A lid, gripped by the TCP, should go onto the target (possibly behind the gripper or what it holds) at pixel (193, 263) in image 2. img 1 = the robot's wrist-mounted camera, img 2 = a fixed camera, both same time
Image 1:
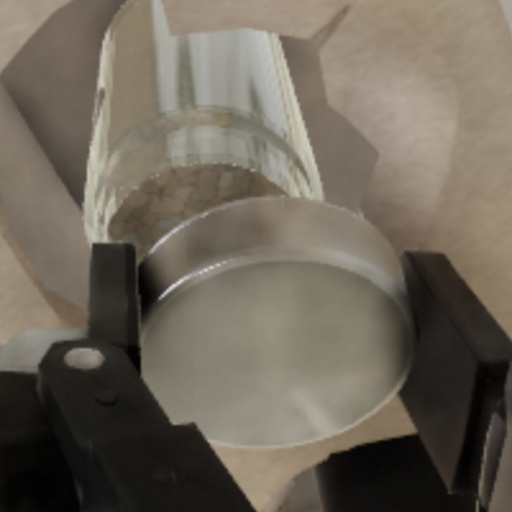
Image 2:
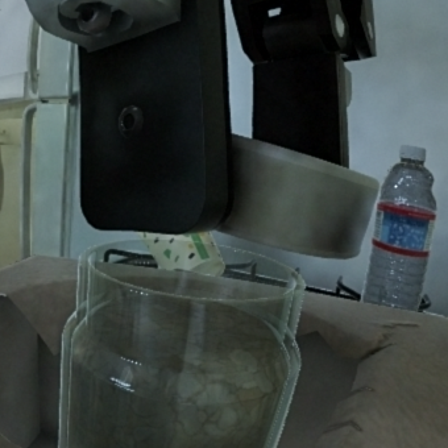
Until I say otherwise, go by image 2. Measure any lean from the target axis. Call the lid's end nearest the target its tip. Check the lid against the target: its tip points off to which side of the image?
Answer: Left
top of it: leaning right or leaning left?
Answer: right
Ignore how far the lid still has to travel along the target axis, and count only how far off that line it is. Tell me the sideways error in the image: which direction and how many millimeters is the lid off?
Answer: Right, 7 mm
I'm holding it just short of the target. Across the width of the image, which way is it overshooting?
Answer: To the right.
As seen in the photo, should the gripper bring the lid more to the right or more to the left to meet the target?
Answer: It should bring it more to the left.
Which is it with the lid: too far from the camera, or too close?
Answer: Too far from the camera, 6 mm.
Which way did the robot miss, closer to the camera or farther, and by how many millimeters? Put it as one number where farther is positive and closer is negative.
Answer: +6 mm
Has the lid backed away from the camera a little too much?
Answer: Yes
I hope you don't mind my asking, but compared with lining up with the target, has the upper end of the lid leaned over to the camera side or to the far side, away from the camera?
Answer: Camera side
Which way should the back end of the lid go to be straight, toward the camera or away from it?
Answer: Away from the camera, by 3°.
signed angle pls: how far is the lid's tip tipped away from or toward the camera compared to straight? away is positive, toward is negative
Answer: +3°
